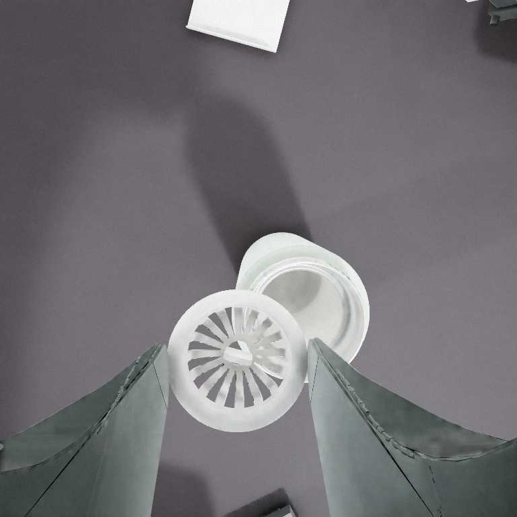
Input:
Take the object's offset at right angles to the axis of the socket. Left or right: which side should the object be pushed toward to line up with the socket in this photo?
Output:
right
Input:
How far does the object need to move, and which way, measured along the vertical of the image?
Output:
2 mm toward the top
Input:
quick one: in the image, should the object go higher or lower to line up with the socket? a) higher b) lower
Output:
a
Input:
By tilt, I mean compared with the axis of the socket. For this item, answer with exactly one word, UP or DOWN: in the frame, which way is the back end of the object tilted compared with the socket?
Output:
UP
